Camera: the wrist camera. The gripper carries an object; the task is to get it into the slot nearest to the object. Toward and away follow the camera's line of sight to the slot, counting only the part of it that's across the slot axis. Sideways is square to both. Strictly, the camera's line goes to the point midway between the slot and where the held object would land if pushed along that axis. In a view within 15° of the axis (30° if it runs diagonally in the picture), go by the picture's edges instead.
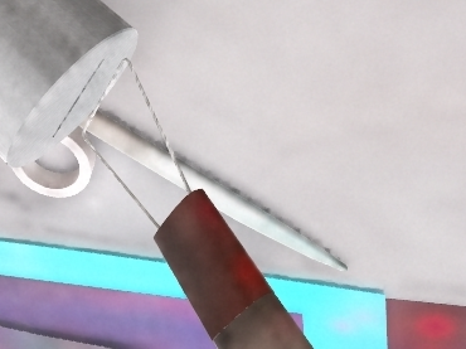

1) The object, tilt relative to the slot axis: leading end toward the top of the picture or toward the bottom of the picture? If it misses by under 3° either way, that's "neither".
Up
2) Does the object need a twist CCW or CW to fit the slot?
It needs a 5° twist CW.
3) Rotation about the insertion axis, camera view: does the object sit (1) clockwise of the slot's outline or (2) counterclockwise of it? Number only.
2
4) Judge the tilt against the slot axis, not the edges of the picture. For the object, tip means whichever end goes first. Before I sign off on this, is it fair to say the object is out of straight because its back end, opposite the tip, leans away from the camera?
No
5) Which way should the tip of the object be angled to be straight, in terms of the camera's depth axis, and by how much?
Toward the camera, 19°
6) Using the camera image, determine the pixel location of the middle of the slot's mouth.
(76, 100)
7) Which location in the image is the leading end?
(101, 95)
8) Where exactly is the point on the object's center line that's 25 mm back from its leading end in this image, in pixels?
(137, 151)
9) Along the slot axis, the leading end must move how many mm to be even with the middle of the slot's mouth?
6.1 mm
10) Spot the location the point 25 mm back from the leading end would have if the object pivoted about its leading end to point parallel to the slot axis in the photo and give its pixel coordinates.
(154, 145)
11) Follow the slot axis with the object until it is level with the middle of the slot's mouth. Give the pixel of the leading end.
(89, 84)
